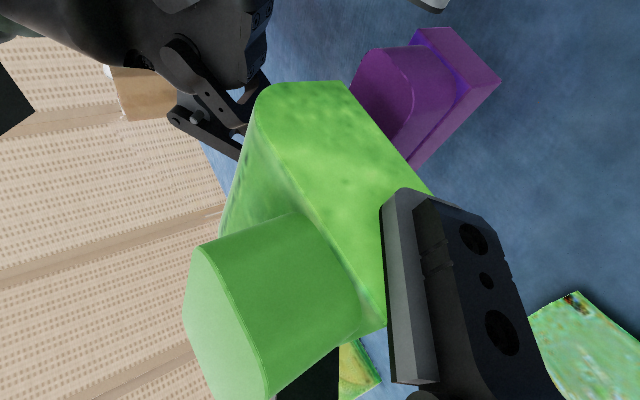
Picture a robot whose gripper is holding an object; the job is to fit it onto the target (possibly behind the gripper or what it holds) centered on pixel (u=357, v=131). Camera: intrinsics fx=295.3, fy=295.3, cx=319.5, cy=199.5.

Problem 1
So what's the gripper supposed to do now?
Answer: Swing the object's back end 9 deg to the far side, pivoting on its leading end. Move the object 28.0 mm toward the top of the picture and 4.7 mm to the far side. Then slide it straight on.
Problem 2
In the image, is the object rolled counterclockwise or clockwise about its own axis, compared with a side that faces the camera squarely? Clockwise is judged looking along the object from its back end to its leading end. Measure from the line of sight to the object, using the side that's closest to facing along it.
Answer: Counterclockwise
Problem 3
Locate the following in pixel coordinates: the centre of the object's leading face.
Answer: (349, 211)
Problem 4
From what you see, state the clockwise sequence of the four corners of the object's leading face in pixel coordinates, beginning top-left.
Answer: (340, 78), (478, 247), (356, 312), (280, 191)
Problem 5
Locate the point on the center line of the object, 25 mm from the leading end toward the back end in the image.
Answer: (294, 234)
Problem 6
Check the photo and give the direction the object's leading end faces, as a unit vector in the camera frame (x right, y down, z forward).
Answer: [0.75, -0.27, 0.60]
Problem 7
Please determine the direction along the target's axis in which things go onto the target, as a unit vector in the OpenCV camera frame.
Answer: [0.84, -0.29, 0.47]
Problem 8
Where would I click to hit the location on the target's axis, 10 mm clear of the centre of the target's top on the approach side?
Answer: (337, 136)
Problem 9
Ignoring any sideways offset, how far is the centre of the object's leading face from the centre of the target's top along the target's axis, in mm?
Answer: 18.0 mm
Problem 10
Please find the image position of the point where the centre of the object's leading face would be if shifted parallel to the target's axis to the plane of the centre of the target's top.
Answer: (385, 196)
